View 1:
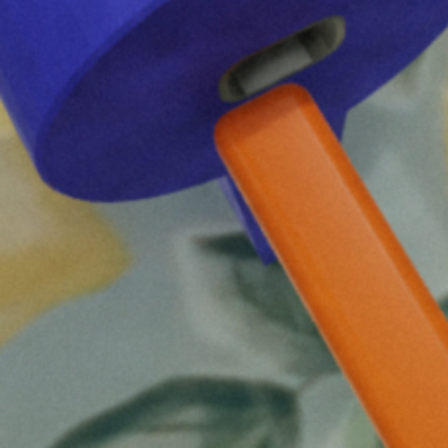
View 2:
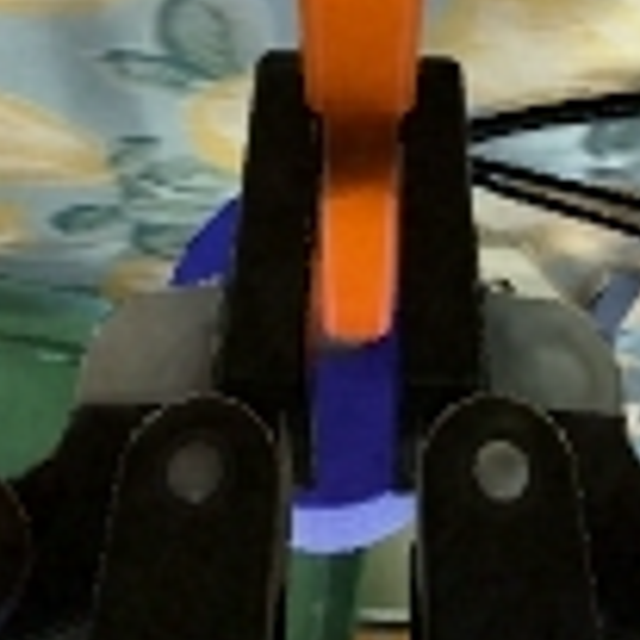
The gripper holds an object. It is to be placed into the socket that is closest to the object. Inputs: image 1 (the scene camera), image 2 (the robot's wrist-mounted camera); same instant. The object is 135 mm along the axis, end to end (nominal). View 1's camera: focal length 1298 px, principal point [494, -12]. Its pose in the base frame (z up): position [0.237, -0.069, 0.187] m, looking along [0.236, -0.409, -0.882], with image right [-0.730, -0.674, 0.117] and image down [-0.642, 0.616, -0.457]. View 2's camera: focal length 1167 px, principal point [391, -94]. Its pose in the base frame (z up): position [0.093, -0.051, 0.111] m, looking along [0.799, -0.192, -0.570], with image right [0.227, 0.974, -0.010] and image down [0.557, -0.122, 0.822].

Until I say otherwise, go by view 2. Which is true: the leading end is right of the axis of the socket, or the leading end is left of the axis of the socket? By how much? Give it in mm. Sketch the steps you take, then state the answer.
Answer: Leading end at [356, 319], socket at [325, 324]
Gap along the axis ≈ 3.0 mm
Pushed straight in, it lands at [356, 324]
Its miss has a component of 31.5 px right
Scale that way ≈ 6.11 px/mm
Offset = 31.5 / 6.11 = 5.2 mm
=> right, 5.2 mm
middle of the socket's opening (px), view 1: [283, 59]
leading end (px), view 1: [253, 104]
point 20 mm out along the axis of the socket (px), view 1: [376, 215]
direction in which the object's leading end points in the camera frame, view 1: [-0.54, -0.77, 0.34]
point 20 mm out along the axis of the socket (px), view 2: [323, 287]
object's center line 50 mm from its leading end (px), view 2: [358, 212]
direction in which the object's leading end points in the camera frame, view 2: [-0.03, 0.56, 0.83]
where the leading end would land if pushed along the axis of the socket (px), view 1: [239, 81]
